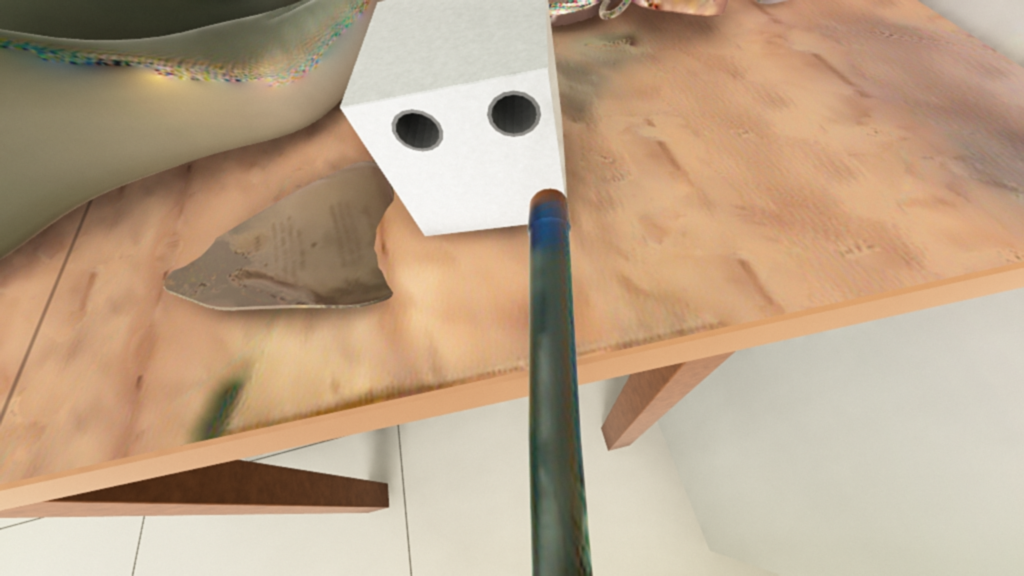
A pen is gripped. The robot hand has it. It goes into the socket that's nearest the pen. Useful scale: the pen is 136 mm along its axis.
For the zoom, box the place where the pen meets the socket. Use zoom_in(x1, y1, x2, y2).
zoom_in(370, 0, 720, 350)
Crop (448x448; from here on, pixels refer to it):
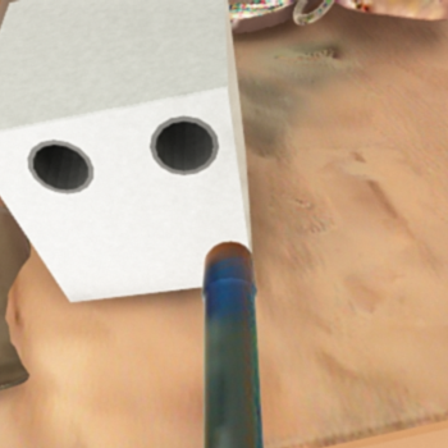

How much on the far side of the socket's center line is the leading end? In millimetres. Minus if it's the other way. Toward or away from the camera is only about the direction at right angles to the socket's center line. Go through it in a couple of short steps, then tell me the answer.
Leading end at [228, 253], socket at [184, 147]
Gap along the axis ≈ 31.4 mm
Pushed straight in, it lands at [224, 132]
Its miss has a component of 13.6 px nearer to the camera
Scale that way ≈ 4.39 px/mm
Offset = 13.6 / 4.39 = 3.1 mm
Final answer: -3.1

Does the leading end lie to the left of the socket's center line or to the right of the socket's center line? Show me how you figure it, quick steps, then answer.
Leading end at [228, 253], socket at [184, 147]
Gap along the axis ≈ 31.4 mm
Pushed straight in, it lands at [224, 132]
Its miss has a component of 40.2 px to the right
Scale that way ≈ 4.97 px/mm
Offset = 40.2 / 4.97 = 8.1 mm
Final answer: right
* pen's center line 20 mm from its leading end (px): [231, 355]
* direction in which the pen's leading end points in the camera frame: [0.02, -0.87, 0.49]
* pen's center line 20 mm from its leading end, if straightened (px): [232, 355]
